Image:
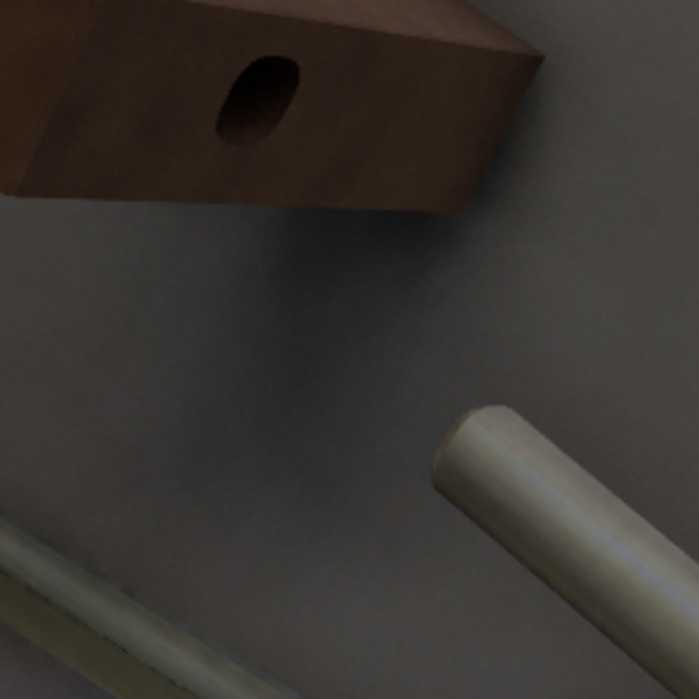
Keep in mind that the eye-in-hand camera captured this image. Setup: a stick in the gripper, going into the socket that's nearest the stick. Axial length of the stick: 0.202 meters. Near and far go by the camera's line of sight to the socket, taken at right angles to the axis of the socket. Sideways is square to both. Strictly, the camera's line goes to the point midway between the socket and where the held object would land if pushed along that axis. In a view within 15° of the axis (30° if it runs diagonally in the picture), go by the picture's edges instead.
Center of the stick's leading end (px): [463, 440]
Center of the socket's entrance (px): [258, 101]
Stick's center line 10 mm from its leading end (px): [579, 536]
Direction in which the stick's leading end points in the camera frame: [-0.66, -0.53, 0.53]
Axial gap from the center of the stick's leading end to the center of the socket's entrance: 29.1 mm
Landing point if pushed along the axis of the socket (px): [174, 200]
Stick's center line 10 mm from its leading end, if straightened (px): [579, 537]
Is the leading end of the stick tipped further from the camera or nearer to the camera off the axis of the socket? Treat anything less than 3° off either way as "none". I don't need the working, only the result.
none
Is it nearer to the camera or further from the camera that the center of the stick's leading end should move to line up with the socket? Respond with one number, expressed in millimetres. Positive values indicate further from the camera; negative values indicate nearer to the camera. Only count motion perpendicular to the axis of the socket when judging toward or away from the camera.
0.4
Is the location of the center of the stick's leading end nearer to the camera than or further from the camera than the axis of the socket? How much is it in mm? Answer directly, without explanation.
0.4 mm nearer
